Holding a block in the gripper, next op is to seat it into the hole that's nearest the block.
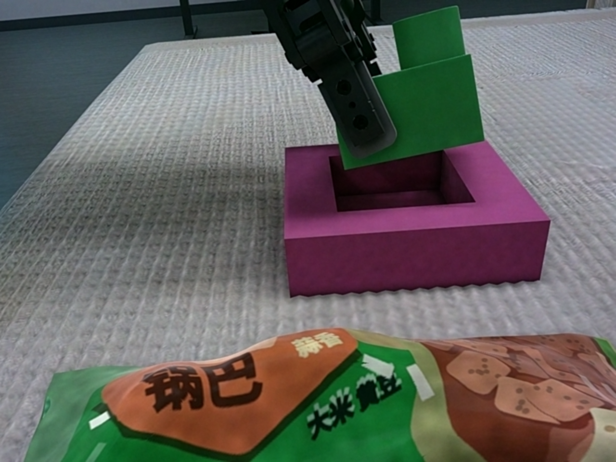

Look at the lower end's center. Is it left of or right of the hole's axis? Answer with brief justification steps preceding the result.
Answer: Lower end at (413, 146), hole at (395, 177)
Gap along the axis ≈ 16.9 mm
Pushed straight in, it lands at (412, 176)
Its miss has a component of 17.5 px right
Scale that way ≈ 1.97 px/mm
Offset = 17.5 / 1.97 = 8.9 mm
Answer: Right

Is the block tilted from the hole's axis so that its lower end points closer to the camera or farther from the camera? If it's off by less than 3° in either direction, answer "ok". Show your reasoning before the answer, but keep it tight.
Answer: If it were straight, the block would be seen about 67° from end-on
It's seen about 82° from end-on
Its top leans 82 - 67 = 15° farther from the camera, so its lower end points closer to the camera
Answer: Closer

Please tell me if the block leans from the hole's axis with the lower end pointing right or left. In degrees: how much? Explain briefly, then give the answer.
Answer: Lower end at (413, 146)
50 mm back along its center line: (394, 43)
If it were straight, that would be at (417, 43)
The difference has a component of 23.5 px left
At about 2.18 px/mm, that's 23.5 / 2.18 = 10.8 mm
Its top leans asin(10.8 / 50) = 12° that way, so its lower end points right
Answer: 12° right

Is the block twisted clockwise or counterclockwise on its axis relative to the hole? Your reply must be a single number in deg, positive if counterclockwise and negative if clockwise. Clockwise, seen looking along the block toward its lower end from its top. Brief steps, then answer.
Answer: Across its lower end, its midline runs from (352, 158) to (478, 132)
Matched to the hole, that would run from (352, 160) to (476, 131)
So it's rolled about 11° clockwise
Answer: -11

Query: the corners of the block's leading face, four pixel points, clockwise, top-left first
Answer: (359, 149), (473, 125), (485, 141), (344, 170)

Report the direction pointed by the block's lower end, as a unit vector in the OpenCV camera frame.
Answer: [0.23, 0.94, 0.24]
